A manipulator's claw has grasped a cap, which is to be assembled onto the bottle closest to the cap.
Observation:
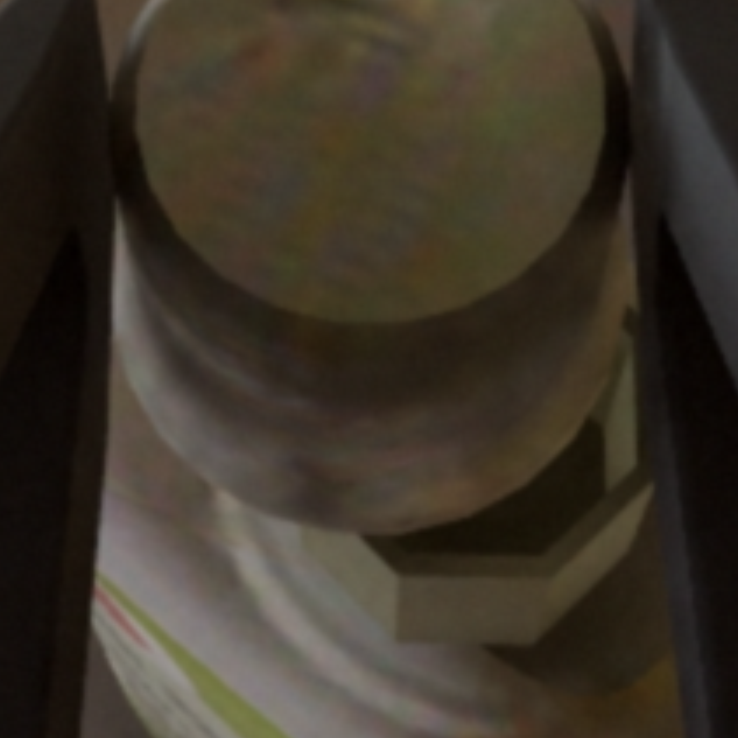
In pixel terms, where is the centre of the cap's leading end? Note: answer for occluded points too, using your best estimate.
(366, 286)
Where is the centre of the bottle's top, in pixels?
(475, 398)
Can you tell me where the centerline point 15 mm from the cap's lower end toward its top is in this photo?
(367, 190)
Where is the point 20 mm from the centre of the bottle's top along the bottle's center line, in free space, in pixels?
(488, 294)
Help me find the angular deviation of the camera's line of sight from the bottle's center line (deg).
16.7
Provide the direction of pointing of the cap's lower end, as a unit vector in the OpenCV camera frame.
[0.04, 0.36, 0.93]
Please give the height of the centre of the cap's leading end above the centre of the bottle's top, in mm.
12.7
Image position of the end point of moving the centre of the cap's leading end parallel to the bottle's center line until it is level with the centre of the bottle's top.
(366, 352)
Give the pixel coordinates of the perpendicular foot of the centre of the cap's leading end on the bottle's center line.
(483, 336)
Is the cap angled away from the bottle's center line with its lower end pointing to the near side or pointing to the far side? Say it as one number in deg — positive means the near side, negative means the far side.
0.8
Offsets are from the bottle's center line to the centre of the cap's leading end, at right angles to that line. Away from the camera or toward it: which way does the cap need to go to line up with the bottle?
toward
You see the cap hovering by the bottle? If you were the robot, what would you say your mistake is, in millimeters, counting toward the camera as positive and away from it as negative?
-2.6 mm
